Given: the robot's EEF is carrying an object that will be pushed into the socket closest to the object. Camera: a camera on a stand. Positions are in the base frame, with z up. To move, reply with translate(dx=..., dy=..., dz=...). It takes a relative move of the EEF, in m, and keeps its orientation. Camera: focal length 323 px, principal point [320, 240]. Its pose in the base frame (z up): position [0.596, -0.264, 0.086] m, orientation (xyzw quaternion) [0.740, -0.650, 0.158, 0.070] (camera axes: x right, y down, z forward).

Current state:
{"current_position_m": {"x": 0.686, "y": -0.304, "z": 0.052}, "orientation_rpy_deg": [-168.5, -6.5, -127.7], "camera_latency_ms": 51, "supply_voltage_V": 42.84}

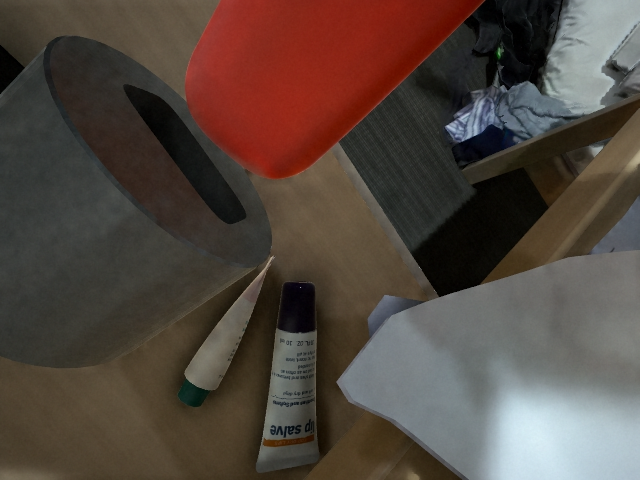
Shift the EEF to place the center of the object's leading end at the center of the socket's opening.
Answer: translate(dx=-0.004, dy=0.009, dz=0.000)
